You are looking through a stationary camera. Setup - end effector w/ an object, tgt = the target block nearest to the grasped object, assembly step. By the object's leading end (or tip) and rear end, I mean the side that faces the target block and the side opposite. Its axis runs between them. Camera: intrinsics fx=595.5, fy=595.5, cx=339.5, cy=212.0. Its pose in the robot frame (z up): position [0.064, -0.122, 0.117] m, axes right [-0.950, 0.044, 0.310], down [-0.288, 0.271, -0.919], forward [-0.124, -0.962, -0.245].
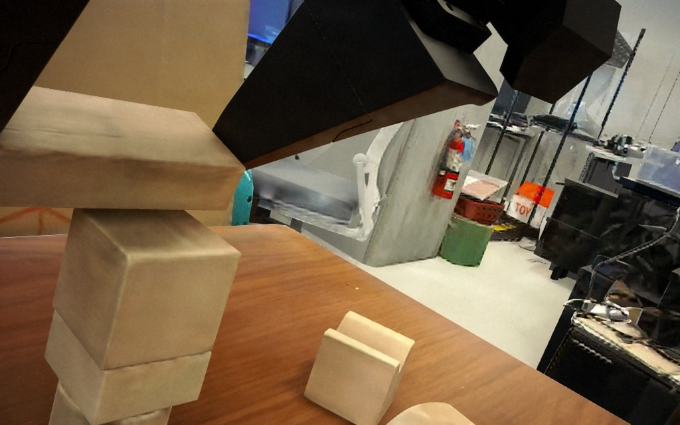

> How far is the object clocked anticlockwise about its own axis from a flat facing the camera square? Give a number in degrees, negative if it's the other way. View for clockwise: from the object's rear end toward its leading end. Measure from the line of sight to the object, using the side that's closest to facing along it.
31

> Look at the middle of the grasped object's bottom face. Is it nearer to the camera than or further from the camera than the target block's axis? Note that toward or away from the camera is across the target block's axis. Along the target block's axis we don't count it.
Further

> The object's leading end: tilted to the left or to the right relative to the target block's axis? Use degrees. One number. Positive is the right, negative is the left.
-7

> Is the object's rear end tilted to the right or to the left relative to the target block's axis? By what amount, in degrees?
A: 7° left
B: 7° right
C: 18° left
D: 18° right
B

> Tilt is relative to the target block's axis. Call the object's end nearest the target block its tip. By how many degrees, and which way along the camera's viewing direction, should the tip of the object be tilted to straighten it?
12° toward the camera

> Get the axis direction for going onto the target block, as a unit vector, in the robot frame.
[0.00, 0.00, -1.00]

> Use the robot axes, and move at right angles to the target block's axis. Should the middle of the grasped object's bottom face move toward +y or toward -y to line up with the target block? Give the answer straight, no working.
+y

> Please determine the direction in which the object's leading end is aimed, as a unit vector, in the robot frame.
[0.16, -0.18, -0.97]

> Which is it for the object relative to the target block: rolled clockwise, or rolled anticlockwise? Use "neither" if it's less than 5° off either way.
neither

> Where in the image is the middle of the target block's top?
[159, 228]

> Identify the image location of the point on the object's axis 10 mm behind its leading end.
[113, 141]

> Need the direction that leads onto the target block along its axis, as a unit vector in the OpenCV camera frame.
[-0.31, 0.92, 0.24]

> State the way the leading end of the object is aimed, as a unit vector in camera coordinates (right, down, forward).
[-0.46, 0.80, 0.39]

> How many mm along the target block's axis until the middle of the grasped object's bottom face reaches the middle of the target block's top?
5.8 mm

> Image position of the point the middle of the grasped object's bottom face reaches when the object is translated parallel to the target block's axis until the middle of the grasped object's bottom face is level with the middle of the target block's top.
[96, 196]

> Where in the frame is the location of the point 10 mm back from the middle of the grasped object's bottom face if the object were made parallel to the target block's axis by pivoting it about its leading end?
[109, 136]

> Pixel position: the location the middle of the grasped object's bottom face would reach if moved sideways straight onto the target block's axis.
[164, 206]
